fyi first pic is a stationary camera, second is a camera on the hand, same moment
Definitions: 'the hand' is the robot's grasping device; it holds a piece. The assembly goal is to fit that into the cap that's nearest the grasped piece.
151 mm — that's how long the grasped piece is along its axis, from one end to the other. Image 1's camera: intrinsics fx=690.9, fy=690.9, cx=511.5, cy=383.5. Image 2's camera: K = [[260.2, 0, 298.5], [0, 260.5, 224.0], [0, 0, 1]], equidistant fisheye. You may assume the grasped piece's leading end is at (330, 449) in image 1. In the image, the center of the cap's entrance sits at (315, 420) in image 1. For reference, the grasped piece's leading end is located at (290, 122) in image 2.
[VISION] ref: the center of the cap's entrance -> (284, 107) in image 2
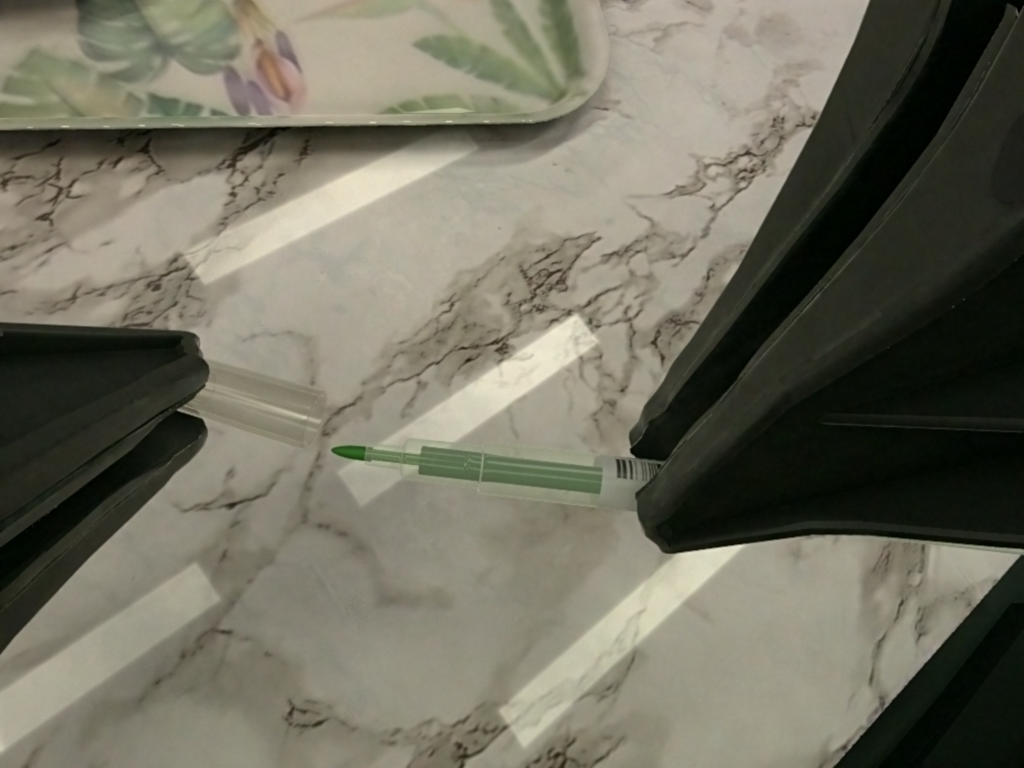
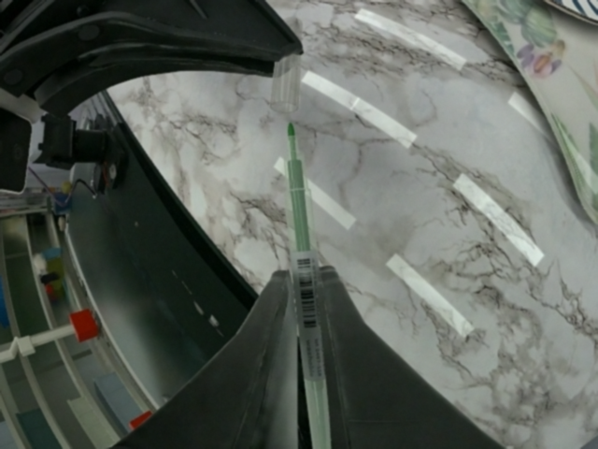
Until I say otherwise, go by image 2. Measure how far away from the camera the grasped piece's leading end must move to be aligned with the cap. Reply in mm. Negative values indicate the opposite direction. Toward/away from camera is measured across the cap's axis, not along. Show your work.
Image 2: leading end at (290, 122), cap at (284, 107)
Image 1: leading end at (330, 449), cap at (315, 420)
Let g be the gap along the axis, d the offset away from image 2's camera, and s the offset to the right in image 2
s ≈ 2.6 mm
In image 2 it looks 5.6 mm out along the axis: 0.91 g + 0.4 d - 0.01 s = 5.6
In image 1 it looks 4.3 mm across the axis (down is positive): 0.71 d - 0.71 s = 4.3
Solving: g = 2.4 mm, d = 8.7 mm
=> -8.7
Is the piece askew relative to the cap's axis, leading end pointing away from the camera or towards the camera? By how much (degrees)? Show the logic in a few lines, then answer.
If it were straight, the piece would be seen about 69° from end-on
It's seen about 65° from end-on
Its tail end leans 69 - 65 = 4° towards the camera, so its leading end points away from the camera
=> Away, 4 degrees
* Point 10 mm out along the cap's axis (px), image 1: (372, 437)
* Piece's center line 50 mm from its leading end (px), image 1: (605, 481)
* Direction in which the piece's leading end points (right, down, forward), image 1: [-0.99, -0.12, -0.08]
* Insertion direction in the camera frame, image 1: [-0.96, -0.28, -0.02]
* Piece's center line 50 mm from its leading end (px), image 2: (304, 255)
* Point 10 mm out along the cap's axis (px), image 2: (282, 133)
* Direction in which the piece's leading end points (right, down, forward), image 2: [-0.10, -0.99, 0.05]
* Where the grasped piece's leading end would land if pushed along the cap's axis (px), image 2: (290, 116)
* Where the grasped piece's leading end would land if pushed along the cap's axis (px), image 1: (318, 446)
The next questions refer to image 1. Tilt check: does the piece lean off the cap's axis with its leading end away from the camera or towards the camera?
Towards
